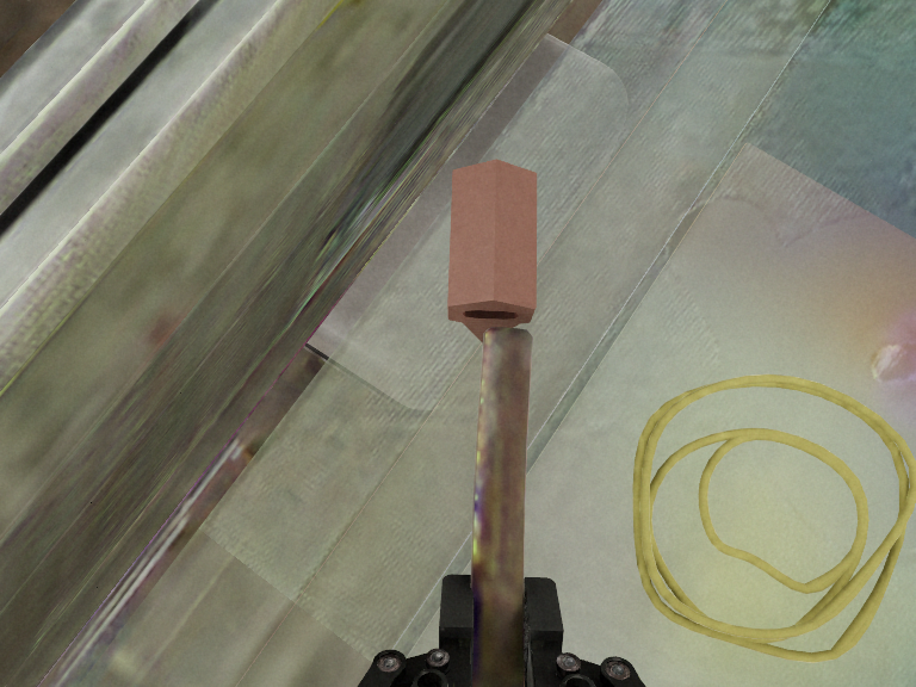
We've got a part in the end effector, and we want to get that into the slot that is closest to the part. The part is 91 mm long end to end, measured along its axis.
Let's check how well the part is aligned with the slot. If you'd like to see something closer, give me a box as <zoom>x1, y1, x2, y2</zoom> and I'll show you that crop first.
<zoom>390, 260, 630, 500</zoom>
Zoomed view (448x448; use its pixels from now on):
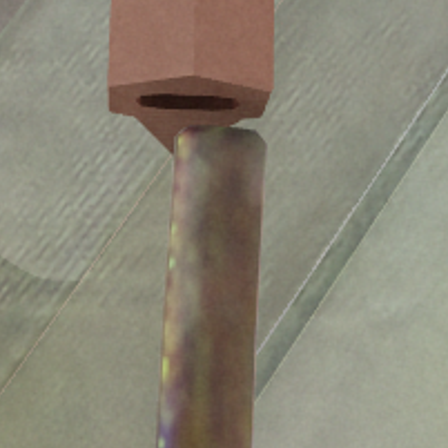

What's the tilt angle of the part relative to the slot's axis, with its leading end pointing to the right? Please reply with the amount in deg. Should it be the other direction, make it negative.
1

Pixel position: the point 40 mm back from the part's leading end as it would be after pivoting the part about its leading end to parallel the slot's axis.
(215, 418)

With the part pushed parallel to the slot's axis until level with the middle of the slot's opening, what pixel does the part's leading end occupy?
(220, 99)

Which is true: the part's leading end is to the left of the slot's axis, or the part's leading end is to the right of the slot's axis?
right

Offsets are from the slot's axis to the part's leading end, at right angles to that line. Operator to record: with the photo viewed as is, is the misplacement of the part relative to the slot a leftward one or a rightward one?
Rightward

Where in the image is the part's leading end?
(220, 128)

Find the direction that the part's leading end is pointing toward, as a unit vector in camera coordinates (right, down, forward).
[0.04, -0.98, 0.20]

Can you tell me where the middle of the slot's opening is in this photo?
(187, 102)

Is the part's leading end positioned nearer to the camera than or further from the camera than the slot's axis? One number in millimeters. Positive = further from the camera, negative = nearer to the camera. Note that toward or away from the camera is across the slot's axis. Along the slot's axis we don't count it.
-1.6

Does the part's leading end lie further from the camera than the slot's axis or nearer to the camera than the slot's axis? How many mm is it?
nearer, 1.6 mm

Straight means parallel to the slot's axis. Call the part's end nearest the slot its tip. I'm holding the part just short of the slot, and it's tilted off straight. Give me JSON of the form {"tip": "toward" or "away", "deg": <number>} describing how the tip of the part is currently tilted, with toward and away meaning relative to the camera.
{"tip": "toward", "deg": 3}

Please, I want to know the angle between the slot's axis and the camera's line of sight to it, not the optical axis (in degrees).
74°

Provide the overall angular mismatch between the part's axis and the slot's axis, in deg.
3°
